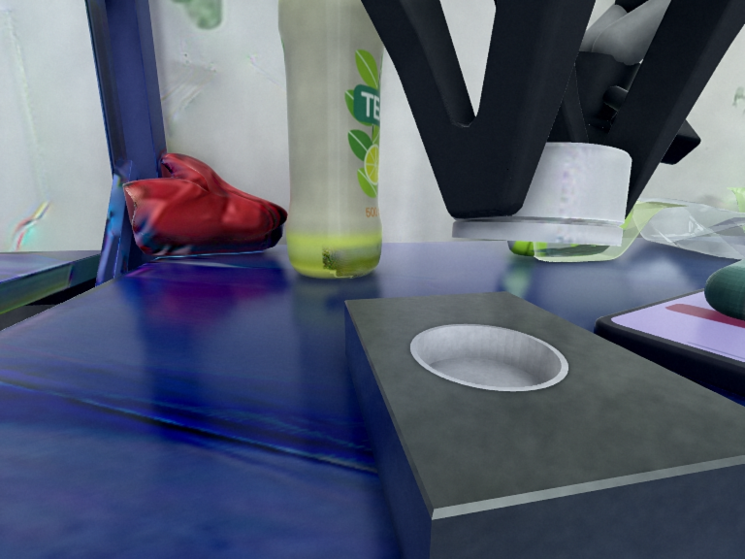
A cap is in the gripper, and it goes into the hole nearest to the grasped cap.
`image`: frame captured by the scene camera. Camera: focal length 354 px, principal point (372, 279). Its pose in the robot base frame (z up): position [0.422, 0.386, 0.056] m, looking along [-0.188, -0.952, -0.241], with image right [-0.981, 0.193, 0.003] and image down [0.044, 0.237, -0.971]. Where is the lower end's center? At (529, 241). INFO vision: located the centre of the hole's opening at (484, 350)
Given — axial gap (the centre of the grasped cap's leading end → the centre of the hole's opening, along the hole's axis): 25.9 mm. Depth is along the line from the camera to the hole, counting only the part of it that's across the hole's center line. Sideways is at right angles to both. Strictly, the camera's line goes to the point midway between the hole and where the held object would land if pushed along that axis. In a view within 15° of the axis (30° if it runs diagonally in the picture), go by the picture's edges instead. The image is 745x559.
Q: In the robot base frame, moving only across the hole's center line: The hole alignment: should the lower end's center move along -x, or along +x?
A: +x
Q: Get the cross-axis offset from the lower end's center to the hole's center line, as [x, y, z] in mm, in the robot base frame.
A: [5.0, -4.8, 0.0]
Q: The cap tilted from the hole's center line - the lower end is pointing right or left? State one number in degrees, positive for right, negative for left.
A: 0
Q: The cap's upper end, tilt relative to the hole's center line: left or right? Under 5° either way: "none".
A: none
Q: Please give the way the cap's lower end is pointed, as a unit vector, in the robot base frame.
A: [0.07, 0.10, -0.99]
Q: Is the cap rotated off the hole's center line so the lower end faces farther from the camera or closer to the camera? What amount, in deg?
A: 7° closer
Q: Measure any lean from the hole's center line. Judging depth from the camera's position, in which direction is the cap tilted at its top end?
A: Away from the camera's position
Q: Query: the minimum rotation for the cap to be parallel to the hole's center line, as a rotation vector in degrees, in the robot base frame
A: [-6, 4, 0]
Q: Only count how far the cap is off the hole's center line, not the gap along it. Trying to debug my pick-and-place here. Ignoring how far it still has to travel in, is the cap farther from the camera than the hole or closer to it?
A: Closer
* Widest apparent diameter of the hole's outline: 147 px
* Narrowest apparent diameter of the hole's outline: 58 px
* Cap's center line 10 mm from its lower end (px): (534, 191)
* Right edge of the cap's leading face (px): (618, 245)
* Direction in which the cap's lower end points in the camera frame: [-0.05, 0.99, 0.13]
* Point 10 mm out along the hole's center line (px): (488, 309)
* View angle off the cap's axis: 90°
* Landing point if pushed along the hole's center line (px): (516, 358)
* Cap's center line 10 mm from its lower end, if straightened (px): (534, 190)
